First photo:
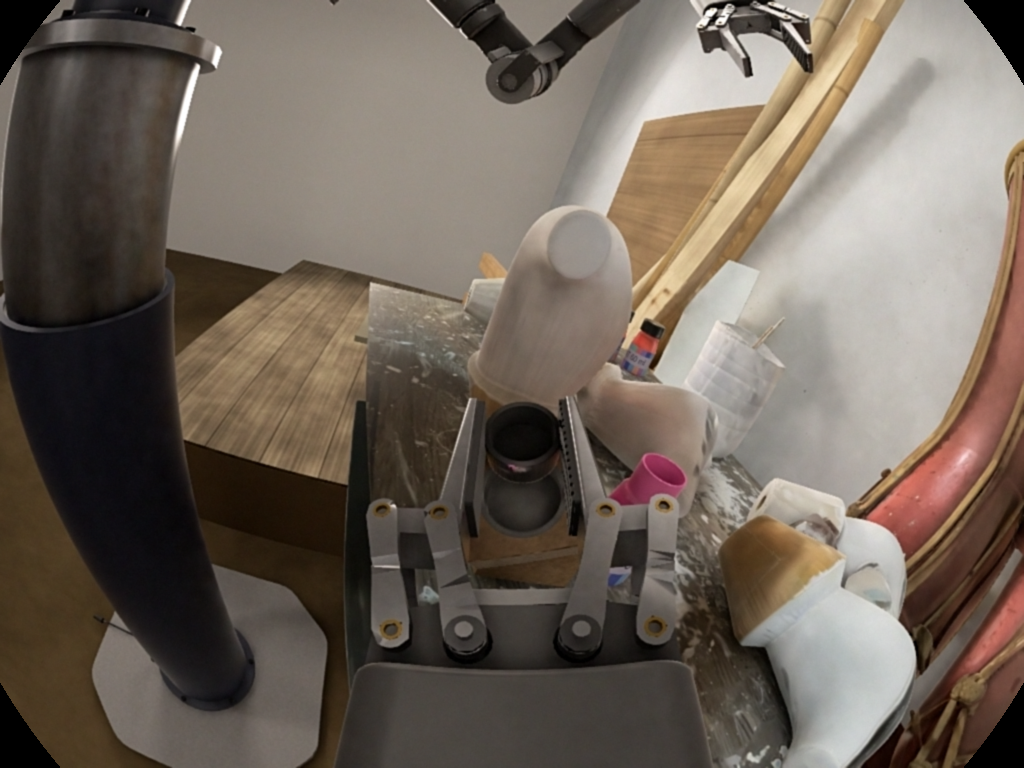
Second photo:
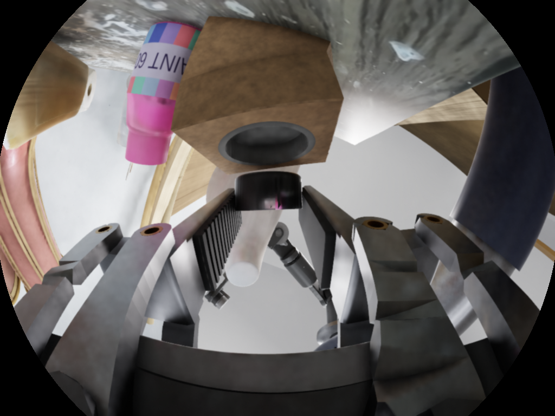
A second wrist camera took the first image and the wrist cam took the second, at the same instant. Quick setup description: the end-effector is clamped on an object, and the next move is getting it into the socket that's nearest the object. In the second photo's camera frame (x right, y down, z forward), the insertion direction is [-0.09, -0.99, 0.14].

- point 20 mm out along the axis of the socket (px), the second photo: (270,190)
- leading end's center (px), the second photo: (268,177)
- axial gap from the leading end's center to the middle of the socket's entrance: 8 mm
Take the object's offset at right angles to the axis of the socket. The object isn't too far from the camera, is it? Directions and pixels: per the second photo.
Yes, it is.
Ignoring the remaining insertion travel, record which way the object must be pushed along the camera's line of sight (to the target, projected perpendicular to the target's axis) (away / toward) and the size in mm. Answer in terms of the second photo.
Toward, 19 mm
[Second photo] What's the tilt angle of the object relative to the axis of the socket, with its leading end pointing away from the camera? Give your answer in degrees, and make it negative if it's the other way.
-8
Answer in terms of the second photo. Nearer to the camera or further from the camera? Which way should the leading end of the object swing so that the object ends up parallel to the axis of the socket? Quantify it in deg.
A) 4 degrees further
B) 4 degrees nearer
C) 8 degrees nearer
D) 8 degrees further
D
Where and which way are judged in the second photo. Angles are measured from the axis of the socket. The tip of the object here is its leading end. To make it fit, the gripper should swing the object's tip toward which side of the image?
Left
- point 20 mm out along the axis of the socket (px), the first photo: (519,480)
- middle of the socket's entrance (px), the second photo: (267,148)
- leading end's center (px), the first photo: (523,452)
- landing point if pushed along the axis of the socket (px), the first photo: (524,458)
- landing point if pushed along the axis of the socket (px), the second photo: (266,163)
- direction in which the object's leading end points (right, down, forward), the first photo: [0.04, 0.65, 0.76]
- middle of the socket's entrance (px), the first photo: (522,494)
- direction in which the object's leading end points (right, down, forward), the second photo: [-0.04, -1.00, 0.00]
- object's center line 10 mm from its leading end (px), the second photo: (268,195)
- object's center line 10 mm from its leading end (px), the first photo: (522,441)
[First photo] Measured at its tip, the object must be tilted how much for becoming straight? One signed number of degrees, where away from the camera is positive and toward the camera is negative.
+7°
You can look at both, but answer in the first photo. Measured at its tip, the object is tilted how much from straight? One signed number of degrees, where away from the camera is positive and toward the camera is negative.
-7°
